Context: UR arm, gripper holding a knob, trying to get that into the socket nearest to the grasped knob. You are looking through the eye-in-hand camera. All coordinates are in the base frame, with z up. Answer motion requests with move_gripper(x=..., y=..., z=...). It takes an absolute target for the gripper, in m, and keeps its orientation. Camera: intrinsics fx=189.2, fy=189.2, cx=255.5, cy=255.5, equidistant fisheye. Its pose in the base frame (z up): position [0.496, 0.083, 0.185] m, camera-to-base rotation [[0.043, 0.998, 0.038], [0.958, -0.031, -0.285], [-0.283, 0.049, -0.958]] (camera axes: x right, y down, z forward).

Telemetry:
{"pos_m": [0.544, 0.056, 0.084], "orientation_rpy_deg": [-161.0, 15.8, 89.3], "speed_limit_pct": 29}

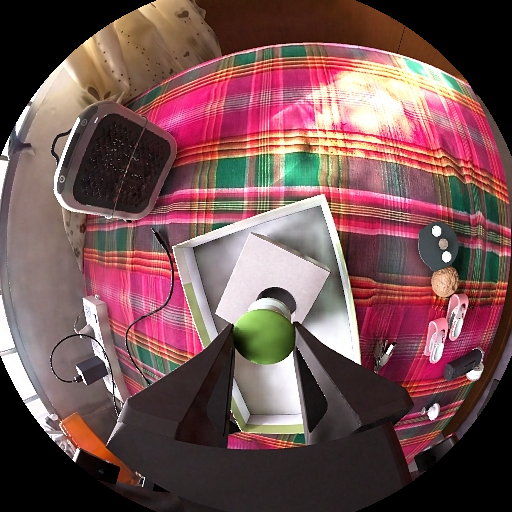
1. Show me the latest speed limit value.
29%

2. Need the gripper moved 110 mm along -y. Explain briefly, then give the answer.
Now at [0.544, 0.056, 0.084]
Move by [0.000, -0.110, 0.000]
x: 0.544 + 0.000 = 0.544
y: 0.056 - 0.110 = -0.054
z: 0.084 + 0.000 = 0.084
So: move_gripper(x=0.544, y=-0.054, z=0.084)

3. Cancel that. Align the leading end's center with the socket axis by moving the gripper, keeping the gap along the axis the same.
move_gripper(x=0.542, y=0.057, z=0.084)
